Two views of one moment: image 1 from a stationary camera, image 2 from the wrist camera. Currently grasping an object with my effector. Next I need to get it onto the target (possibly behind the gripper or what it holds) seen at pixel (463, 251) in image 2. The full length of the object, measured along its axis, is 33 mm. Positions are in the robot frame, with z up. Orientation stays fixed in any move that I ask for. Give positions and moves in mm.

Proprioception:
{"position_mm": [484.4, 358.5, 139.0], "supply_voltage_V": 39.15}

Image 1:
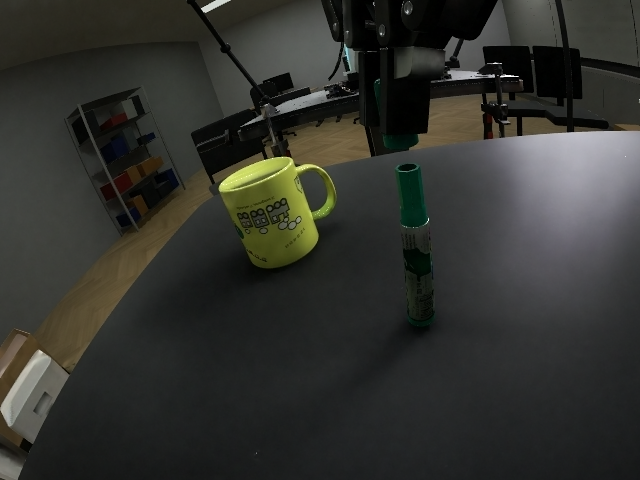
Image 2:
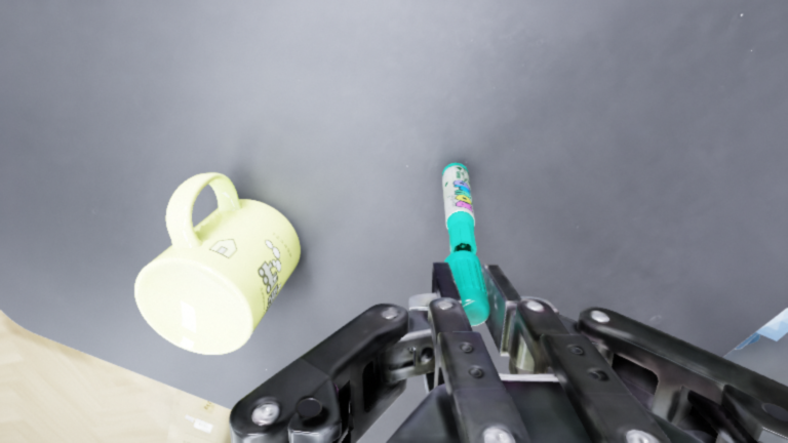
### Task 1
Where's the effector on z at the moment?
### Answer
139.0
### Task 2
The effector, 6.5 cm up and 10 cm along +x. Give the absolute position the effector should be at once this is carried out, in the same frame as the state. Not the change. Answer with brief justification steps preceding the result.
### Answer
Now at [484.4, 358.5, 139.0]
Move by [100.0, 0.0, 65.0]
x: 484.4 + 100.0 = 584.4
y: 358.5 + 0.0 = 358.5
z: 139.0 + 65.0 = 204.0
=> [584.4, 358.5, 204.0]
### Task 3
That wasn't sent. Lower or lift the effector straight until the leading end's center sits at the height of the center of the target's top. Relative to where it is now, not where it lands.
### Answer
[0.0, 0.0, -12.7]
